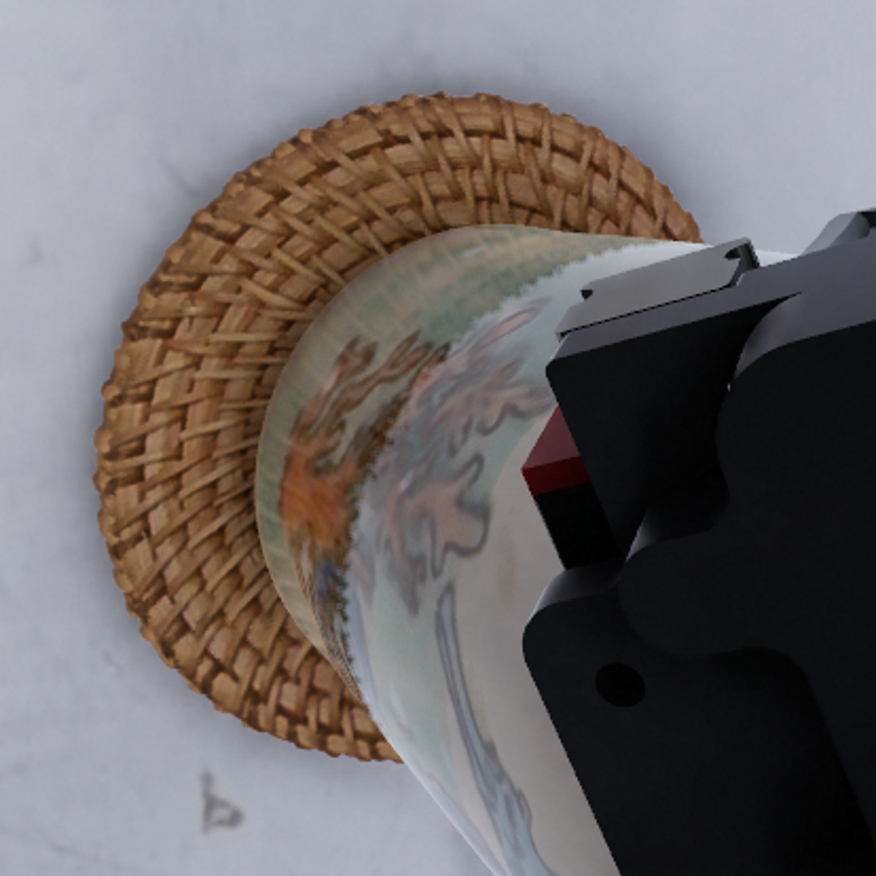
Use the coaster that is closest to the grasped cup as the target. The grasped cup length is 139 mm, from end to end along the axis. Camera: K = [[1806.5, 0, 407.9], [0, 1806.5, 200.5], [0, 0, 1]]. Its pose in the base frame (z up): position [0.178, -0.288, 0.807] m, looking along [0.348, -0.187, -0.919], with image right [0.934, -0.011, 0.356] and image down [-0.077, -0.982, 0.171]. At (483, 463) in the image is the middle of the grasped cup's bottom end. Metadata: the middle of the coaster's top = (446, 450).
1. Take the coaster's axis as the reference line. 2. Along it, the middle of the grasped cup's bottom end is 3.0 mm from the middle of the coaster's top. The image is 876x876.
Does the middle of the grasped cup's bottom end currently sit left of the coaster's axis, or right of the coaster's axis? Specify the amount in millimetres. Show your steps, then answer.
Leading end at (483, 463), coaster at (446, 450)
Gap along the axis ≈ 3.0 mm
Pushed straight on, it lands at (475, 458)
Its miss has a component of 29.4 px right
Scale that way ≈ 5.91 px/mm
Offset = 29.4 / 5.91 = 5.0 mm
=> right, 5.0 mm
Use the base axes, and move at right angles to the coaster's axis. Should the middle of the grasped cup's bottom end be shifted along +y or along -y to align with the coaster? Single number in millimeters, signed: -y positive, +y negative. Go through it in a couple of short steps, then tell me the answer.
Move right ≈ -5.0 mm, along [1.00, -0.01, 0.00]
Move down in the image ≈ -1.9 mm, along [-0.01, -1.00, 0.00]
y: -5.0 × -0.01 + -1.9 × -1.0 = 2.0 mm
=> -2.0
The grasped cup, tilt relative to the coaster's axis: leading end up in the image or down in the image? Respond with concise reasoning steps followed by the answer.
Leading end at (483, 463)
10 mm back along its center line: (511, 479)
If it were straight, that would be at (509, 483)
The difference has a component of 4.2 px up in the image
At about 6.3 px/mm, that's 4.2 / 6.3 = 0.7 mm
Its tail end leans asin(0.7 / 10) = 4° that way, so its leading end points down in the image
=> down
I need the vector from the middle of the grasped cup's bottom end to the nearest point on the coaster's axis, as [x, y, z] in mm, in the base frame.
[-4.9, 2.0, 0.0]
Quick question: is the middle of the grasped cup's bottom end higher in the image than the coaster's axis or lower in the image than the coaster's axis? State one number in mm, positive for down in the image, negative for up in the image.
1.9
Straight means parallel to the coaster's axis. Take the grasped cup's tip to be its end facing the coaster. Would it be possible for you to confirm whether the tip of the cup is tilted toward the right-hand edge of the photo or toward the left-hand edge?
It is tilted toward the left-hand edge.
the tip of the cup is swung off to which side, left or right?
left
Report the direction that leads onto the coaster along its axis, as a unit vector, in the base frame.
[0.00, 0.00, -1.00]
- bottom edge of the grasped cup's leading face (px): (488, 696)
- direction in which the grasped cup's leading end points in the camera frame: [-0.39, -0.10, 0.91]
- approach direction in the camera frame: [-0.36, -0.17, 0.92]
